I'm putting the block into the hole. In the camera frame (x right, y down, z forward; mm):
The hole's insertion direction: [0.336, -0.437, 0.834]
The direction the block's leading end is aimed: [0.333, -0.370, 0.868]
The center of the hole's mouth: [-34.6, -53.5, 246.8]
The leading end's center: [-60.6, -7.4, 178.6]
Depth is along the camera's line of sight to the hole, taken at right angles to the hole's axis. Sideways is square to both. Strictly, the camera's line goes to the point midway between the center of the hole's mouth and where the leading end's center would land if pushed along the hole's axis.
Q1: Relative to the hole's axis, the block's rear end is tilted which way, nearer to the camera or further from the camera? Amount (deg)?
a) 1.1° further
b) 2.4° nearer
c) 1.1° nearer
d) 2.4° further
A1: b
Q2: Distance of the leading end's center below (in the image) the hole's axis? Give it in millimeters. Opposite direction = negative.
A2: 9.4
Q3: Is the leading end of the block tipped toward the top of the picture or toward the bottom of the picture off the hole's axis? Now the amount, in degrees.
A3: down, 3.6°
